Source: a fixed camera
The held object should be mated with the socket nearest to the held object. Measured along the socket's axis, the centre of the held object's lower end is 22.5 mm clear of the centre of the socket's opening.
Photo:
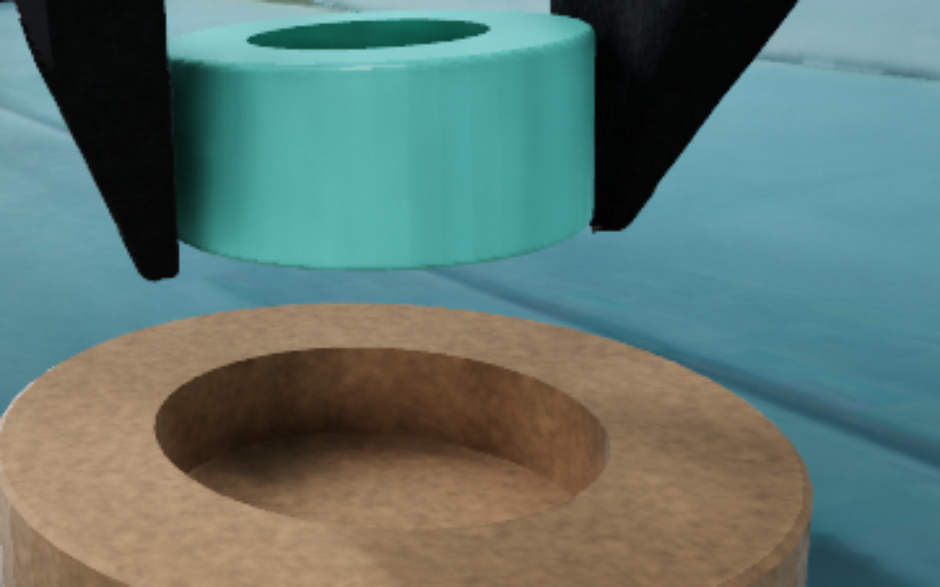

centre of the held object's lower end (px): (370, 214)
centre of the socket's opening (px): (373, 424)
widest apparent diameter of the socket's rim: 456 px
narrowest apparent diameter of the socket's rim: 180 px
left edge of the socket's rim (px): (156, 414)
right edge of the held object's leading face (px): (591, 211)
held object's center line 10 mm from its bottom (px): (367, 120)
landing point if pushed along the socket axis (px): (369, 415)
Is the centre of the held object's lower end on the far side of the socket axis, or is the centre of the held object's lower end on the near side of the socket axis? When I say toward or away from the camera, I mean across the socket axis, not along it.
far side
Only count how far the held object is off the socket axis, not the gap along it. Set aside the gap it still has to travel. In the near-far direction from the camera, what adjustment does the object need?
Move it nearer the camera.
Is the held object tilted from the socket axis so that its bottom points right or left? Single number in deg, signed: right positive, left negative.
1
